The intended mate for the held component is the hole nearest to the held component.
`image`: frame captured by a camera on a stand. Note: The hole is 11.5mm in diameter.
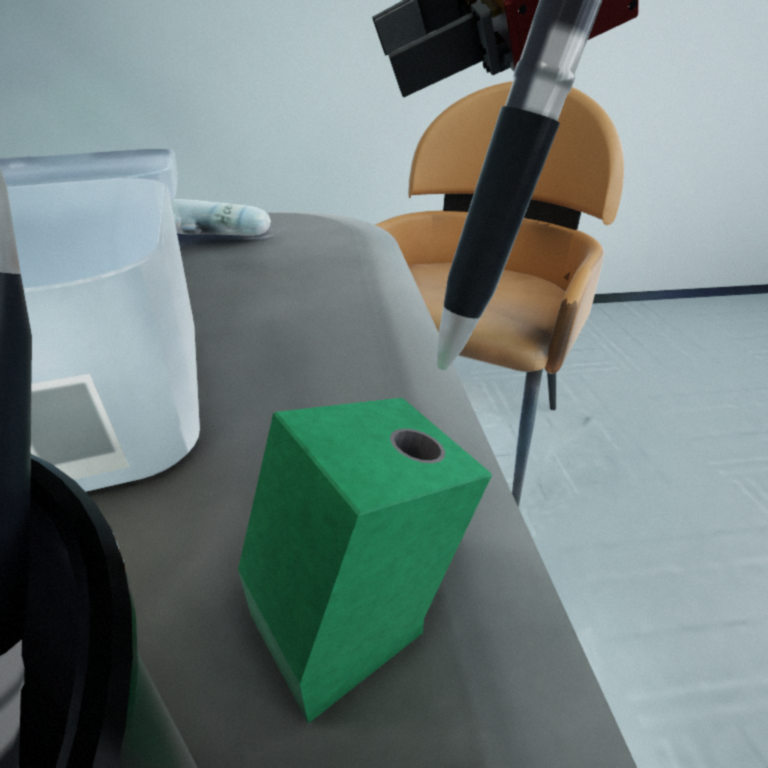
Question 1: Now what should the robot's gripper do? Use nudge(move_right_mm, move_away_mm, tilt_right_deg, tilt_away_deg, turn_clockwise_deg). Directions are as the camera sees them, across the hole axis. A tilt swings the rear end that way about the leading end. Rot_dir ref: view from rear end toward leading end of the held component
nudge(1.1, -3.1, 1, 2, 0)
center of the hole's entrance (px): x=417, y=445
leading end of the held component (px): x=442, y=367
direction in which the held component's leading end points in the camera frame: [-0.25, 0.86, 0.44]
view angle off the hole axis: 60°

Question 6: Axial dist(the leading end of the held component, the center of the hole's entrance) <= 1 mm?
no
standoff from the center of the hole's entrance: 19.3 mm
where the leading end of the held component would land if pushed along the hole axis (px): x=415, y=437
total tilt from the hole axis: 2°
